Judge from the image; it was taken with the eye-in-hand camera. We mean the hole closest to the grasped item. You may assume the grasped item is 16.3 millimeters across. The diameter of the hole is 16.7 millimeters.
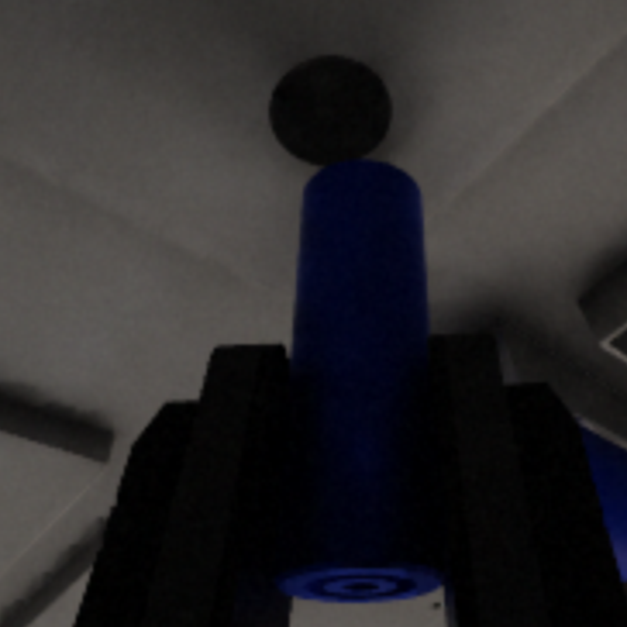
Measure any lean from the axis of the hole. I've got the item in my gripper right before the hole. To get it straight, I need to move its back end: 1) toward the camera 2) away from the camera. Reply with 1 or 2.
1

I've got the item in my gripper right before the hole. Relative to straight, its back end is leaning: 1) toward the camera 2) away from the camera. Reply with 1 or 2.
2

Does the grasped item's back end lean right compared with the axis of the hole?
No

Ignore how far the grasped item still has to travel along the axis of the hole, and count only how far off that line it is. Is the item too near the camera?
No

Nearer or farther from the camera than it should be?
farther
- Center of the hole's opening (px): [331, 114]
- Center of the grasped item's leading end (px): [362, 199]
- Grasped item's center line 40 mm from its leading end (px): [360, 494]
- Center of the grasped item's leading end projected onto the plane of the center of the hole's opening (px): [355, 163]
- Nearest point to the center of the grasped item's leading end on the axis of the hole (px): [336, 148]
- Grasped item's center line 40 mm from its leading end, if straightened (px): [406, 446]
